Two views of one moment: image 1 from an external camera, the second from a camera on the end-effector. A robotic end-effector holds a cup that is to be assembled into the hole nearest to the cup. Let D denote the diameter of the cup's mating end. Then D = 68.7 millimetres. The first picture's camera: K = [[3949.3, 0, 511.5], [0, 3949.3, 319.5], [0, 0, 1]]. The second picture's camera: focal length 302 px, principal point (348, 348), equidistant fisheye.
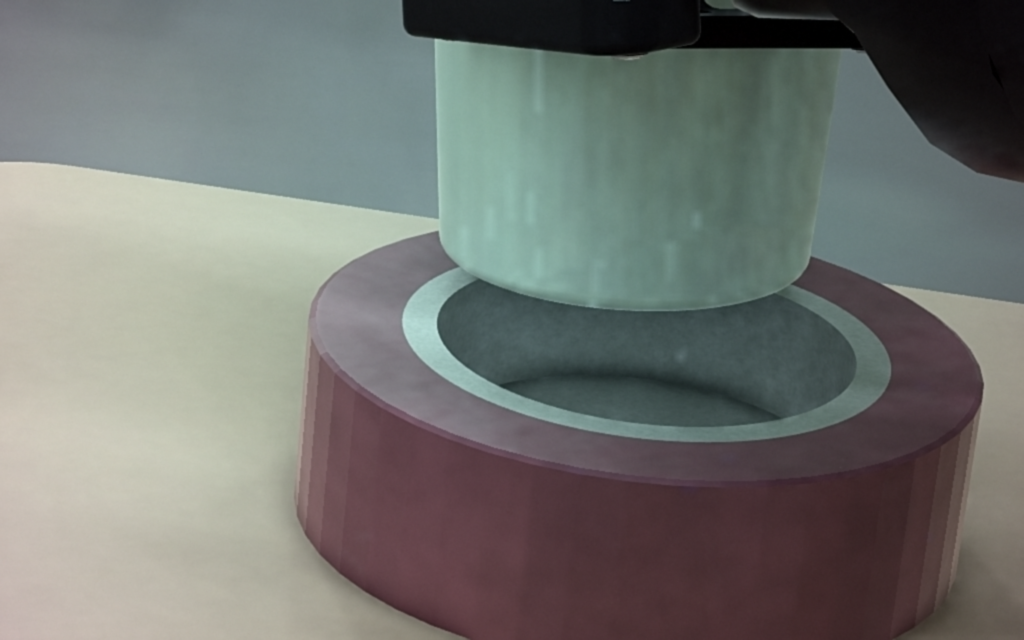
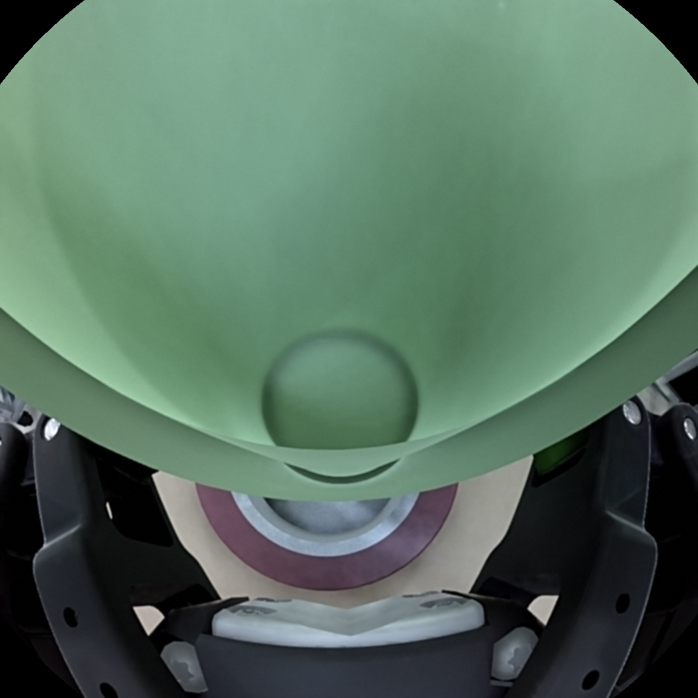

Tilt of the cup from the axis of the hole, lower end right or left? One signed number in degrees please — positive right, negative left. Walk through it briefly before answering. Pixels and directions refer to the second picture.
Lower end at (339, 402)
50 mm back along its center line: (337, 338)
If it were straight, that would be at (339, 351)
The difference has a component of 1.8 px left
At about 3.96 px/mm, that's 1.8 / 3.96 = 0.5 mm
Its rear end leans asin(0.5 / 50) = 1° that way, so its lower end points right
So: 1
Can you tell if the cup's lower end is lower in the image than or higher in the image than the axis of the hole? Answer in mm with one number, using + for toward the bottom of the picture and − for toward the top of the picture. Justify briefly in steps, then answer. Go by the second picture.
Lower end at (339, 402), hole at (323, 455)
Gap along the axis ≈ 6.9 mm
Pushed straight in, it lands at (339, 406)
Its miss has a component of 49.2 px toward the top of the picture
Scale that way ≈ 2.34 px/mm
Offset = 49.2 / 2.34 = 21.0 mm
So: -21.0
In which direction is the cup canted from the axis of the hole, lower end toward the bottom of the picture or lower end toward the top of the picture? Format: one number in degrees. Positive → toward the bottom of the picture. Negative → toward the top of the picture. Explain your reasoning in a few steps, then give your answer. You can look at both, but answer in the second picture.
Lower end at (339, 402)
50 mm back along its center line: (337, 338)
If it were straight, that would be at (339, 351)
The difference has a component of 12.7 px toward the top of the picture
At about 3.57 px/mm, that's 12.7 / 3.57 = 3.6 mm
Its rear end leans asin(3.6 / 50) = 4° that way, so its lower end points toward the bottom of the picture
So: 4
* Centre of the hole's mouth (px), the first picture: (646, 340)
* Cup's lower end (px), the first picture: (623, 255)
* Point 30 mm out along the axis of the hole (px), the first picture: (665, 178)
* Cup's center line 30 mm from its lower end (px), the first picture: (634, 93)
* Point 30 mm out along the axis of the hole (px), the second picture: (318, 447)
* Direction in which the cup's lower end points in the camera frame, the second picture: [-0.02, 0.49, 0.87]
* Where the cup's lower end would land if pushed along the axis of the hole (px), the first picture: (619, 291)
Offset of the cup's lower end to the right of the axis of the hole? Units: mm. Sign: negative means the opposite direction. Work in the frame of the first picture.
-5.7
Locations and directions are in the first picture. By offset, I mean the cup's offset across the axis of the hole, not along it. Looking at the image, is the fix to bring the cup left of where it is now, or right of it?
The fix is to bring it right.
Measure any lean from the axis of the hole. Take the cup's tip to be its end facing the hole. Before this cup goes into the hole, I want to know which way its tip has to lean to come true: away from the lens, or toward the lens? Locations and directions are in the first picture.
Away from the lens
